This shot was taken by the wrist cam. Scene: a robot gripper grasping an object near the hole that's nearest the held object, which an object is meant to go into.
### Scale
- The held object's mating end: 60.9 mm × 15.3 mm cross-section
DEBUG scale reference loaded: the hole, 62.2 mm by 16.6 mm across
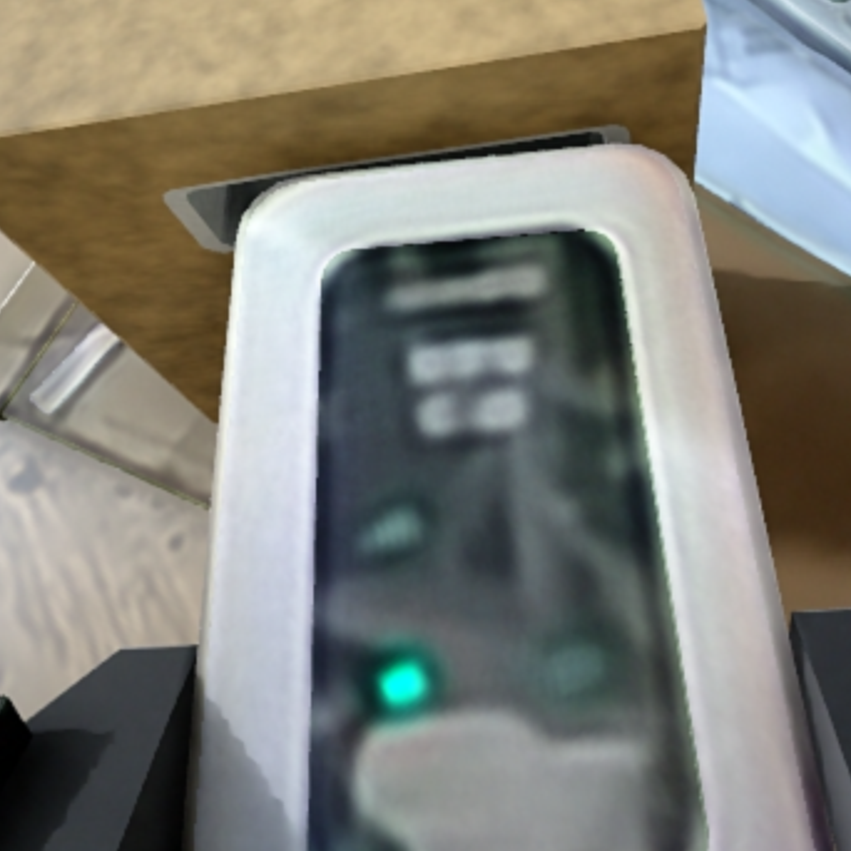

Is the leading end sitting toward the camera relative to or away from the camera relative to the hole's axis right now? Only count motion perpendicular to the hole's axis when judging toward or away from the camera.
Toward
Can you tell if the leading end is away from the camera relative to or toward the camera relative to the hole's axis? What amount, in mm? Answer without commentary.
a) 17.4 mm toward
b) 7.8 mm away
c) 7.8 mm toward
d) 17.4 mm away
c
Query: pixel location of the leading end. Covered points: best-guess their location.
(462, 180)
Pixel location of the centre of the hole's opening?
(402, 192)
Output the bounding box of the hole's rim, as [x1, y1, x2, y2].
[180, 127, 612, 249]
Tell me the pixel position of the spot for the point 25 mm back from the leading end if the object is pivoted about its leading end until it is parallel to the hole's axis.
(473, 339)
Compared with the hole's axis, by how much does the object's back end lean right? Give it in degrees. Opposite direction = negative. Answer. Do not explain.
-1
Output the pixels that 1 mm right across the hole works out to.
6.7
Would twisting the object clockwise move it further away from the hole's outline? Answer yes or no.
Yes
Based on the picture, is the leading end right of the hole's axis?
Yes
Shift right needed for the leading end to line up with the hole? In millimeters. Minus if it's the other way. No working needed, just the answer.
-8.7
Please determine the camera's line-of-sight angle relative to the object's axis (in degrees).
57
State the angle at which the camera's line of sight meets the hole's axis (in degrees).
54
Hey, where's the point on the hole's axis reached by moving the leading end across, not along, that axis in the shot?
(403, 214)
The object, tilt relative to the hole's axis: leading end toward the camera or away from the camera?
Toward
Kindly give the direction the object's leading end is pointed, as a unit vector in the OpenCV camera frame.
[-0.06, -0.88, 0.48]
